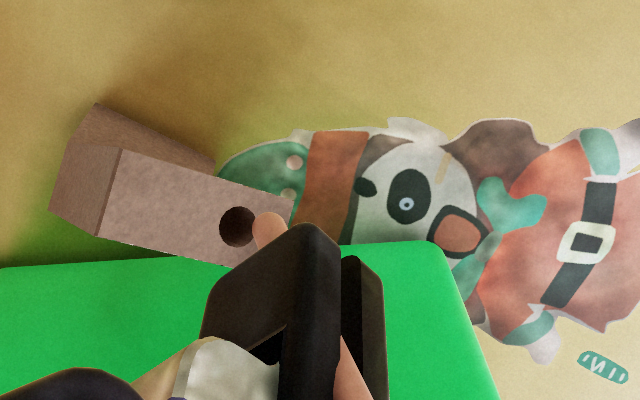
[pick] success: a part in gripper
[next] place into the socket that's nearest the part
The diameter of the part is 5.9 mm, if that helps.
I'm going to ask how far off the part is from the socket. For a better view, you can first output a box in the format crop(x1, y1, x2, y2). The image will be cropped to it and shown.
crop(200, 160, 330, 290)
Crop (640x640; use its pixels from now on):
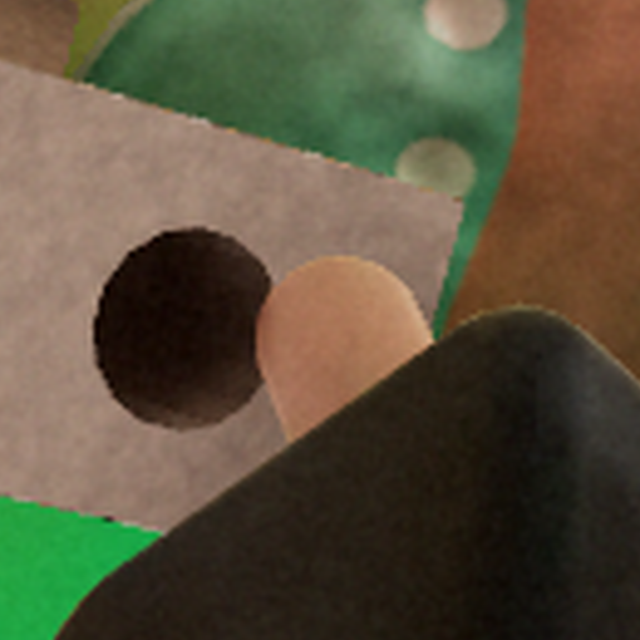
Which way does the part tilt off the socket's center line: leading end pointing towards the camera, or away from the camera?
away
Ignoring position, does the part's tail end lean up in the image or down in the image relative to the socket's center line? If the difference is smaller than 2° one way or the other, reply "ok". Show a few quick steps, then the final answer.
Leading end at (328, 314)
10 mm back along its center line: (382, 435)
If it were straight, that would be at (462, 350)
The difference has a component of 104.1 px down in the image
At about 29.96 px/mm, that's 104.1 / 29.96 = 3.5 mm
Its tail end leans asin(3.5 / 10) = 20° that way, so its leading end points up in the image
So: down
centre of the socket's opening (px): (188, 329)
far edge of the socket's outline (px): (277, 354)
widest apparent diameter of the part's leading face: 163 px
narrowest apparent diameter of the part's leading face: 143 px
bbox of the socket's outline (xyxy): [92, 226, 281, 432]
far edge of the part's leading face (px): (400, 340)
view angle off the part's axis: 26°
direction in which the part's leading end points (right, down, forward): [-0.25, -0.37, 0.89]
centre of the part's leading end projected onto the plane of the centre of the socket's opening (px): (202, 281)
